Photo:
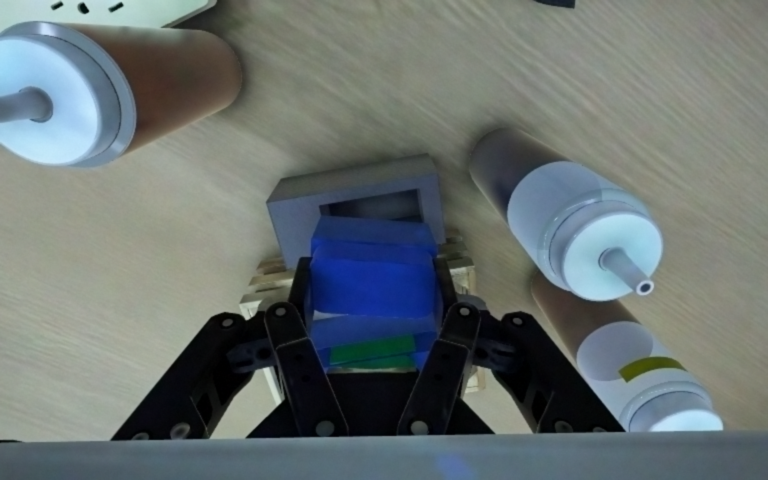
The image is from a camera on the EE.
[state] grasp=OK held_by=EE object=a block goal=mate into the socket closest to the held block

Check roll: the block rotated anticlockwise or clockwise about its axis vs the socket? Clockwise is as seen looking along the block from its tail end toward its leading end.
Clockwise
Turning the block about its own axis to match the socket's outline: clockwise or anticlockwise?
Anticlockwise
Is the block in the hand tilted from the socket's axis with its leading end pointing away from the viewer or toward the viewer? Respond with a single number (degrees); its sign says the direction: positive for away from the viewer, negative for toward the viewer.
5.1
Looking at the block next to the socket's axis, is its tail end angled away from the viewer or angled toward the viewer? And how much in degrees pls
Toward, 5.1°
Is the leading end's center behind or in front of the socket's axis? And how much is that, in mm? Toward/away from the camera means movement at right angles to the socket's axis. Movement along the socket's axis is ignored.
Behind, 5 mm
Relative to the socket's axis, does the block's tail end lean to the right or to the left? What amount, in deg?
Left, 0.6°
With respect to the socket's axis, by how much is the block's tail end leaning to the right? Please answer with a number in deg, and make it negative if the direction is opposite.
-0.6
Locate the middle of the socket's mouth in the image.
[373, 220]
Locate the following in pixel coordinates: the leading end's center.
[373, 244]
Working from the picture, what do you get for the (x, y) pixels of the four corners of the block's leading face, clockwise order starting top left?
[320, 215], [429, 223], [423, 271], [318, 264]
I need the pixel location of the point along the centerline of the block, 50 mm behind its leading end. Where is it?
[372, 281]
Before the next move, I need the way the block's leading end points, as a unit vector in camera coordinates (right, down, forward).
[-0.02, -0.35, 0.94]
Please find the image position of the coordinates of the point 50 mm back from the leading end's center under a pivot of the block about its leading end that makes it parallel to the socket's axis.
[374, 290]
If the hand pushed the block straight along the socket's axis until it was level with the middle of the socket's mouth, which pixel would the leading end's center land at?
[372, 227]
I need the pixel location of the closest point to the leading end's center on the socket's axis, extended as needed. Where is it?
[373, 236]
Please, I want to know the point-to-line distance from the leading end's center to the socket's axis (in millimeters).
5 mm
